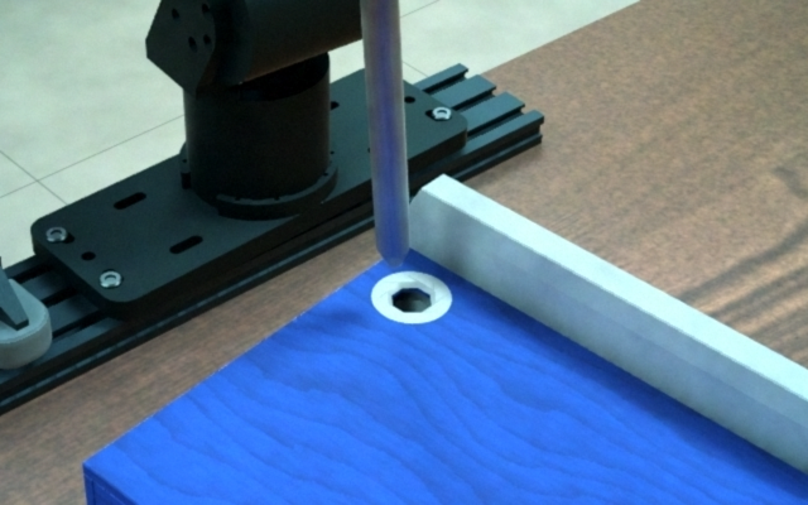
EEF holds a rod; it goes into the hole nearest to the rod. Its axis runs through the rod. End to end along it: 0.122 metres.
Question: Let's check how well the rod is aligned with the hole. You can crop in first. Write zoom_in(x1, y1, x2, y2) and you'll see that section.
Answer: zoom_in(250, 140, 490, 380)
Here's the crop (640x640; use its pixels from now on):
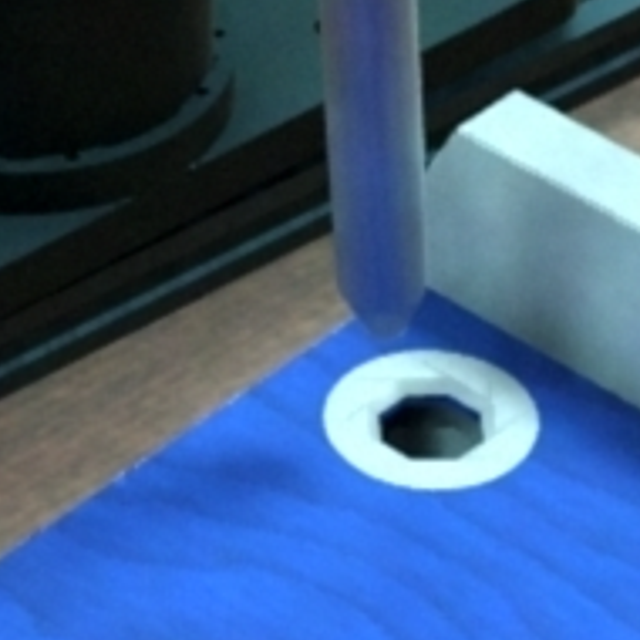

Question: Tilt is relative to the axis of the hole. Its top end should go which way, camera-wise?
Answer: Away from the camera.

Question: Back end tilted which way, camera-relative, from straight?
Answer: Toward the camera.

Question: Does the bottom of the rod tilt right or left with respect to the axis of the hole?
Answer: Right

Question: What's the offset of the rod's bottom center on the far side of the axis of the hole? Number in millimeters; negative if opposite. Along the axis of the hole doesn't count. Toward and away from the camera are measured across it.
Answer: -2.9

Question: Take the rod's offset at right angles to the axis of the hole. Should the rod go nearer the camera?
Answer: No

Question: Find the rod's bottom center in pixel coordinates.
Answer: (386, 328)

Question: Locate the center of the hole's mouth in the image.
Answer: (431, 418)

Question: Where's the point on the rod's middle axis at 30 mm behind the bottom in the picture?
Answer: (369, 46)

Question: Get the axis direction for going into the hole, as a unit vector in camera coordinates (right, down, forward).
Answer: [-0.04, 0.78, 0.62]

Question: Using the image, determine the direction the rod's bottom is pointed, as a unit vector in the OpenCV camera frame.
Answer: [0.04, 0.73, 0.68]

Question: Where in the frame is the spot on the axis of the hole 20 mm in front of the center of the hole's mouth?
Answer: (441, 230)

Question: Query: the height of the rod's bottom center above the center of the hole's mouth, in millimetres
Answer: 11.8 mm

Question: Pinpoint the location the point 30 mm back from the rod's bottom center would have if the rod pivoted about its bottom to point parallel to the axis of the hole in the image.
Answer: (399, 29)

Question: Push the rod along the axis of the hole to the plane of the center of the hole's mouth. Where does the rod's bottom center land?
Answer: (381, 438)
